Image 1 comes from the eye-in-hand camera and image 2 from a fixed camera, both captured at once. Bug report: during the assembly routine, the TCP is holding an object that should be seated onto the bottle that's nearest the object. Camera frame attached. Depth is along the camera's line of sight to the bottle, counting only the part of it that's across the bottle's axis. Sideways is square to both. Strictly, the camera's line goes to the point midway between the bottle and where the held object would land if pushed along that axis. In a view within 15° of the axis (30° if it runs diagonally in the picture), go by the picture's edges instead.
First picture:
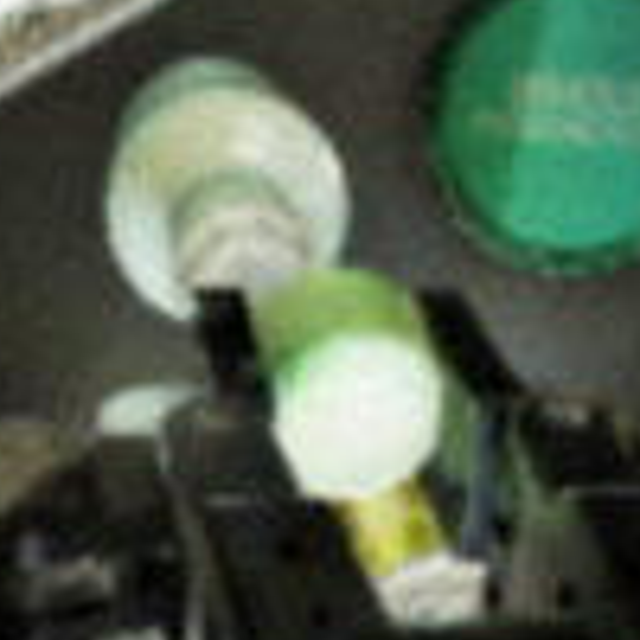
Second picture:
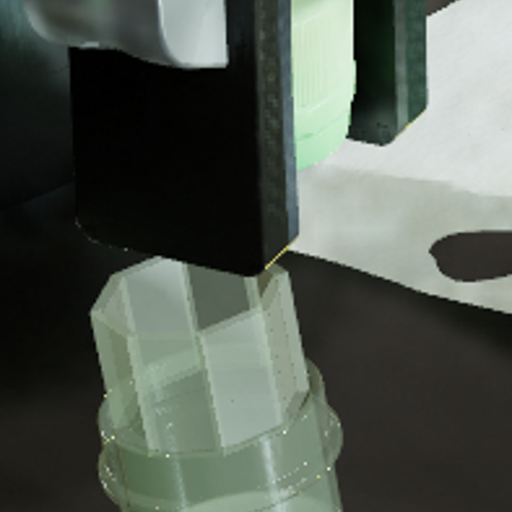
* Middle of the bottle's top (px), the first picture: (254, 300)
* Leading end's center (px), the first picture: (327, 351)
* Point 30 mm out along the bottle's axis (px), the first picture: (273, 365)
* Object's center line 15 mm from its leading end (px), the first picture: (347, 407)
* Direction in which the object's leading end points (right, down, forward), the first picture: [-0.01, -0.41, 0.91]
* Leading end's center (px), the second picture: (227, 123)
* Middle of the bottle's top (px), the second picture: (189, 292)
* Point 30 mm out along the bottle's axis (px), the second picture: (137, 30)
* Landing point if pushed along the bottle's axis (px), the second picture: (252, 253)
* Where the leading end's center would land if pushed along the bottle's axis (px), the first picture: (313, 320)
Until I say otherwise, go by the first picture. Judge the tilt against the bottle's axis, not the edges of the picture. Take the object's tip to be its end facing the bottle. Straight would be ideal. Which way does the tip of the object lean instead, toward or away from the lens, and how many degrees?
Toward the lens, 10°
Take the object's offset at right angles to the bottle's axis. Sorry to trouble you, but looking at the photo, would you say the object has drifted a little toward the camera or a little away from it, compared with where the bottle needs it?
away
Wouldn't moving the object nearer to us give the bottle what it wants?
Yes
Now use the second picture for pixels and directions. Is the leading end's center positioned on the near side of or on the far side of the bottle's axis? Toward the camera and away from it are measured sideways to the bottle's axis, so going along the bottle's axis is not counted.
Far side
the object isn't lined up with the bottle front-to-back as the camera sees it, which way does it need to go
forward, toward the camera
